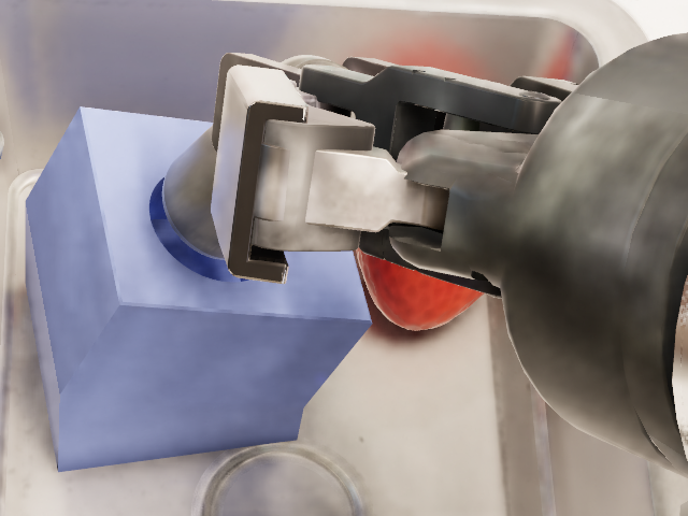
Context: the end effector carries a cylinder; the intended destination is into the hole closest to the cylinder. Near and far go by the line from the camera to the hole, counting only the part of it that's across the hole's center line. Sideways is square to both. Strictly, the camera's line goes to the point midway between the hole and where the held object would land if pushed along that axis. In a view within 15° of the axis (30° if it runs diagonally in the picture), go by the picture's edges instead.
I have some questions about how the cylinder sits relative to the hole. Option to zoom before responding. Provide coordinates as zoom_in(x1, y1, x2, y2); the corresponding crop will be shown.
zoom_in(60, 80, 340, 360)
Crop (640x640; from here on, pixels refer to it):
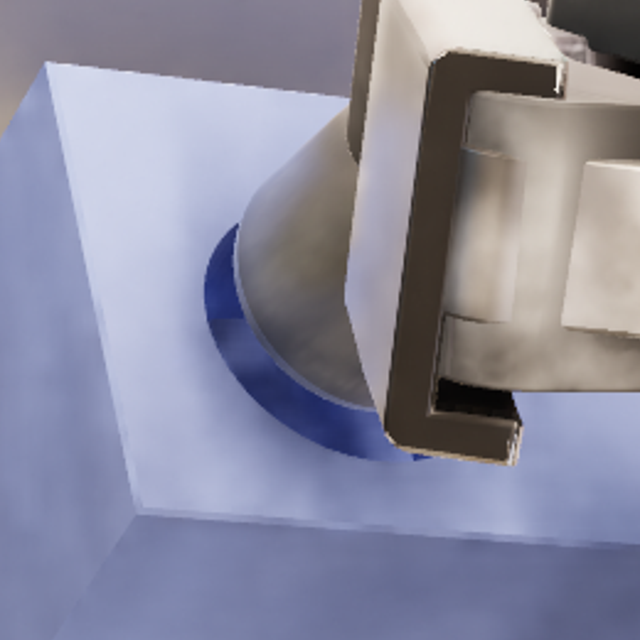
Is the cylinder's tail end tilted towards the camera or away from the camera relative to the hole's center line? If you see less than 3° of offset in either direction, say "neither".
Towards
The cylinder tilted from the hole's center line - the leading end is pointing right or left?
Left
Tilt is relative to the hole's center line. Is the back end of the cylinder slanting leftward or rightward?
It slants rightward.
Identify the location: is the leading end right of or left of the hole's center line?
Left
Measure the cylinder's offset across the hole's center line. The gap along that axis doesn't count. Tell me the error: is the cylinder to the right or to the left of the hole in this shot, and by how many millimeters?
To the left, 2.4 millimeters
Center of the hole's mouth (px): (352, 330)
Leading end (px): (350, 290)
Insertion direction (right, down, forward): [-0.44, 0.57, 0.70]
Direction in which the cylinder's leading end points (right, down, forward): [-0.52, 0.39, 0.77]
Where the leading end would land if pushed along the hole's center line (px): (330, 320)
